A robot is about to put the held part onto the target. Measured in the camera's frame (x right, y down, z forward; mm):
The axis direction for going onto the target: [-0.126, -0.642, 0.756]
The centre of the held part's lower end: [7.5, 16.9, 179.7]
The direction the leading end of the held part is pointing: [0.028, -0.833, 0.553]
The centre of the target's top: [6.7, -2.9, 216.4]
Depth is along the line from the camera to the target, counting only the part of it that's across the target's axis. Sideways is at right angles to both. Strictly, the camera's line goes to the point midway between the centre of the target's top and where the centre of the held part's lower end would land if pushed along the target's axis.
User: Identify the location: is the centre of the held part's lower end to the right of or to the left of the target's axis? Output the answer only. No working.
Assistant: Left
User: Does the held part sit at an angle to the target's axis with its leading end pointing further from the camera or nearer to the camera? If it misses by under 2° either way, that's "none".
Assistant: Nearer
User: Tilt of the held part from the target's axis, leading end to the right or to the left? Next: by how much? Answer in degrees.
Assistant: Right, 11°
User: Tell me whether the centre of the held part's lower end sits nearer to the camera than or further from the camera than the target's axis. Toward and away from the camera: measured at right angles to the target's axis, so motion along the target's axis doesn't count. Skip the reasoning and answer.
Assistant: Nearer
